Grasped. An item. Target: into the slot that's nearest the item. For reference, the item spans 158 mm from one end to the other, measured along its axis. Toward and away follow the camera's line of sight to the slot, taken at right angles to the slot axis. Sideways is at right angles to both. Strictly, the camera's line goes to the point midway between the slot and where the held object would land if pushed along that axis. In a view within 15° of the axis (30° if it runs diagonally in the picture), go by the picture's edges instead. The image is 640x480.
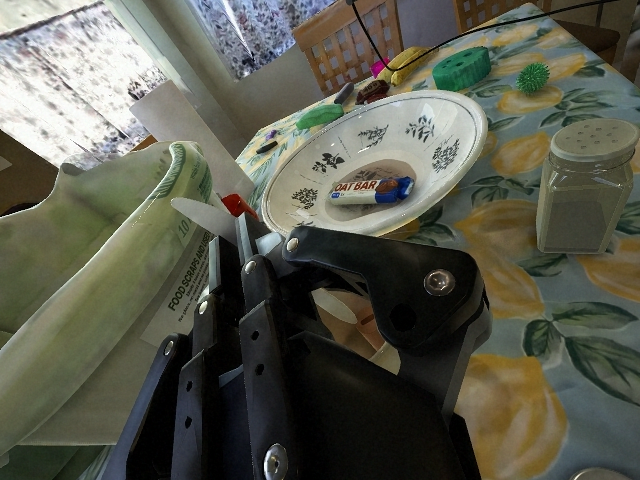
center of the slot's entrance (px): [368, 319]
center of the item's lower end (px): [356, 322]
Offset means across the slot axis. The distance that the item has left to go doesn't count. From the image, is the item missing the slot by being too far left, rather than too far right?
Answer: Yes
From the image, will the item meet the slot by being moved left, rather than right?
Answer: No
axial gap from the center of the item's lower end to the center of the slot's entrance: 4.4 mm
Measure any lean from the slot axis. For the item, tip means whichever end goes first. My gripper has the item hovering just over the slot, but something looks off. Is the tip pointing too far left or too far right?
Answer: Too far right.
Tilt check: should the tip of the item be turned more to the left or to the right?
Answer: left
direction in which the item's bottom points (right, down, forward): [0.58, 0.55, 0.59]
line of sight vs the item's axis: 36°
